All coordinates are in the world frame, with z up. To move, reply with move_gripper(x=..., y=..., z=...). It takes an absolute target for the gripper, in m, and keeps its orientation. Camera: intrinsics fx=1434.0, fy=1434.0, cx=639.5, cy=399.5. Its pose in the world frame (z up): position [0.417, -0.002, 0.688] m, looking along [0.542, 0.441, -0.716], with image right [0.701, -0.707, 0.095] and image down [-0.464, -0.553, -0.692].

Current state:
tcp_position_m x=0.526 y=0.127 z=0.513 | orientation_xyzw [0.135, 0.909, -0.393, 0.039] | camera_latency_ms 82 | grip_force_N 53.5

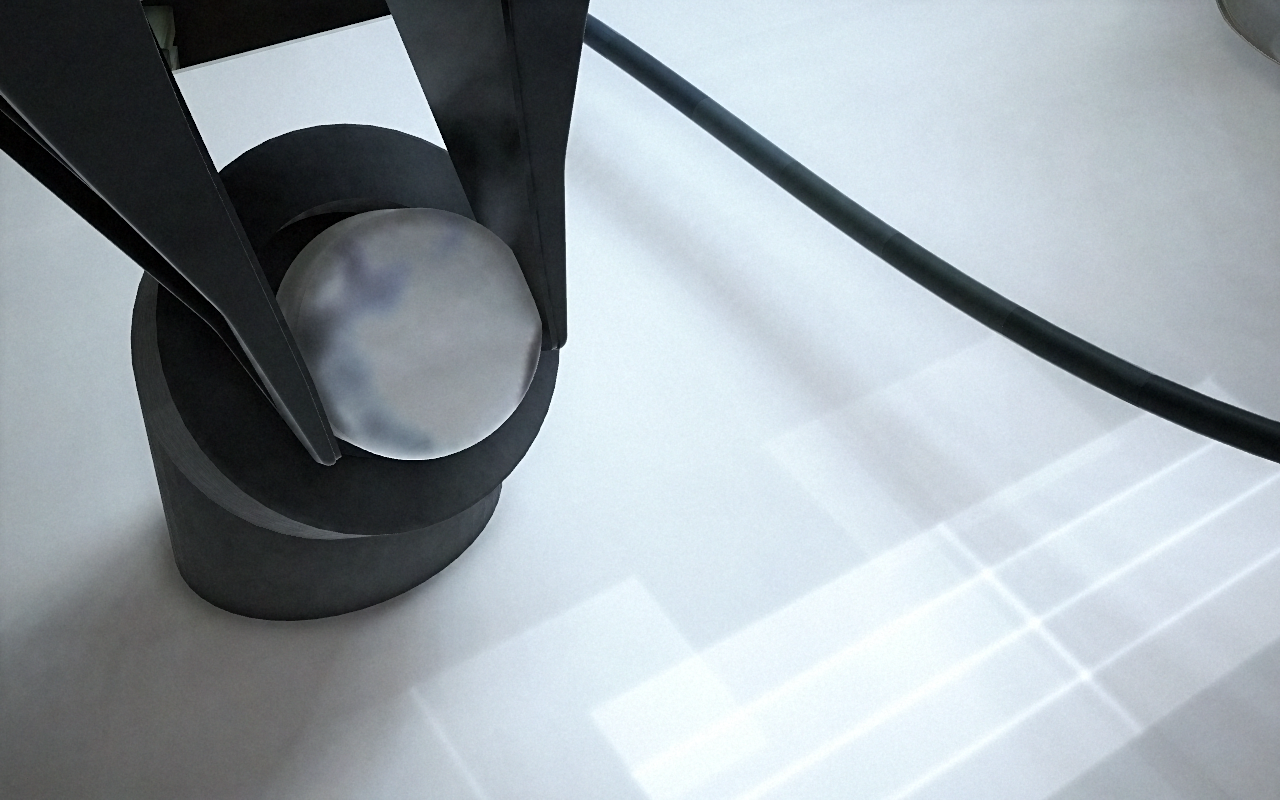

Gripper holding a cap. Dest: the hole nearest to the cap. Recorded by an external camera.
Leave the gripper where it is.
move_gripper(x=0.526, y=0.127, z=0.513)

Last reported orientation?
[0.135, 0.909, -0.393, 0.039]

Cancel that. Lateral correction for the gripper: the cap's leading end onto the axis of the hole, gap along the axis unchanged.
move_gripper(x=0.526, y=0.129, z=0.514)
